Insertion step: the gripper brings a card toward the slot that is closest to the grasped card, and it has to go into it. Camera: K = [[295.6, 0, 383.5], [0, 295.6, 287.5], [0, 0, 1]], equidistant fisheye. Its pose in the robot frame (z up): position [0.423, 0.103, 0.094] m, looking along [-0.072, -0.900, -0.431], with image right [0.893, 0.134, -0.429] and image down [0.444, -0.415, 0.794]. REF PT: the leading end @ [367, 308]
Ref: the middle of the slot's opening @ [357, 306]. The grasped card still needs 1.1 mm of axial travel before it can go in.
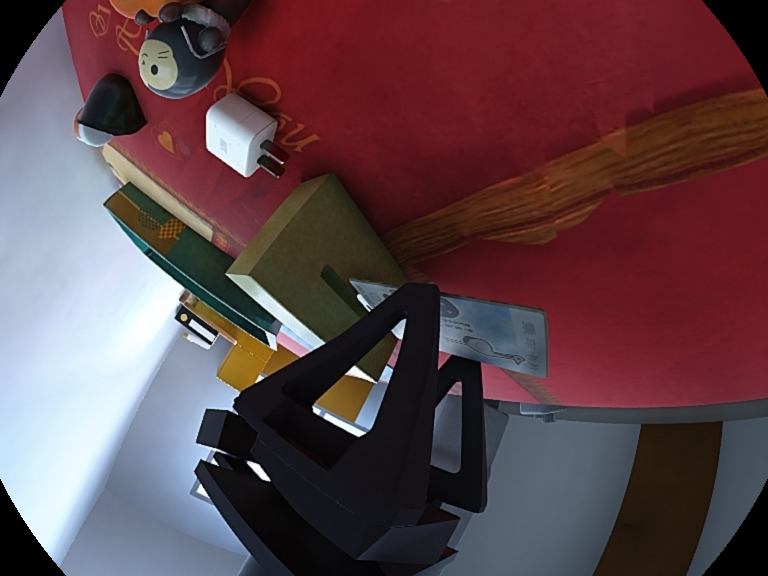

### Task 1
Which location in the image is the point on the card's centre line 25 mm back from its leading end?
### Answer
[403, 317]
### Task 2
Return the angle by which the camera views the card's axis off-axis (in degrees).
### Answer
47
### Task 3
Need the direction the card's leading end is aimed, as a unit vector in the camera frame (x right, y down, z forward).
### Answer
[-0.74, -0.13, 0.66]
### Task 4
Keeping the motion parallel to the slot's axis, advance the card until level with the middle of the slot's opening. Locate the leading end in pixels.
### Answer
[365, 308]
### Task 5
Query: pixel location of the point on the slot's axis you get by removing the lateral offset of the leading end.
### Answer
[359, 306]
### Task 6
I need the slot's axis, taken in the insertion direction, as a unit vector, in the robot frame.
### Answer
[-0.76, -0.65, 0.00]
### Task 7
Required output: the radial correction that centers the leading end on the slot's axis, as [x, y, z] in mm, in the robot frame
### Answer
[-3.9, 4.5, 2.6]
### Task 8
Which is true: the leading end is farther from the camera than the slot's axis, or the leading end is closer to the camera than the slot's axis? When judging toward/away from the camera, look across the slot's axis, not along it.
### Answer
Farther
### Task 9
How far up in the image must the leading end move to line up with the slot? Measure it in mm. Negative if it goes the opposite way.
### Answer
+0.6
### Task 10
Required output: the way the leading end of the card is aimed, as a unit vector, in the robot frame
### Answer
[-0.77, -0.64, -0.07]
